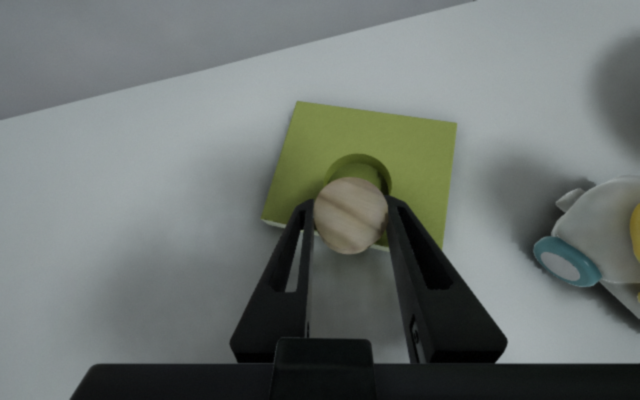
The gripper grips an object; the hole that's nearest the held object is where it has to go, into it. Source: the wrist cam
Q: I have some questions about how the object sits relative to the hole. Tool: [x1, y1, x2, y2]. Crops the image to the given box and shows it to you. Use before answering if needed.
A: [190, 60, 480, 350]
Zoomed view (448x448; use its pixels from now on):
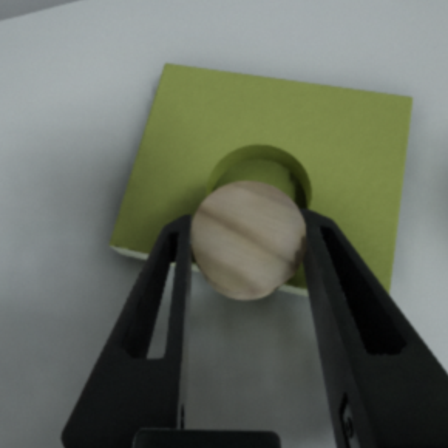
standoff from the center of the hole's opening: 6.7 mm
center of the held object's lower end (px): (244, 250)
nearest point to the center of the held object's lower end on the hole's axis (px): (258, 184)
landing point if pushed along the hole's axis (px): (244, 254)
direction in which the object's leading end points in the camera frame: [0.05, 0.27, 0.96]
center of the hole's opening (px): (258, 191)
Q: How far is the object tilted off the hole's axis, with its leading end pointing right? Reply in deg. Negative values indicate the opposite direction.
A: -3.5
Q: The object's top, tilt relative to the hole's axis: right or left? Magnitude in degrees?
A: 3.5° right
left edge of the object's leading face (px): (195, 248)
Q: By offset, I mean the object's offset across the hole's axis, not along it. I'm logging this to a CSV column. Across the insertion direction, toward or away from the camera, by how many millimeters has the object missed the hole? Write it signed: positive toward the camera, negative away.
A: 22.1
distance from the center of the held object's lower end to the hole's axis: 22.6 mm
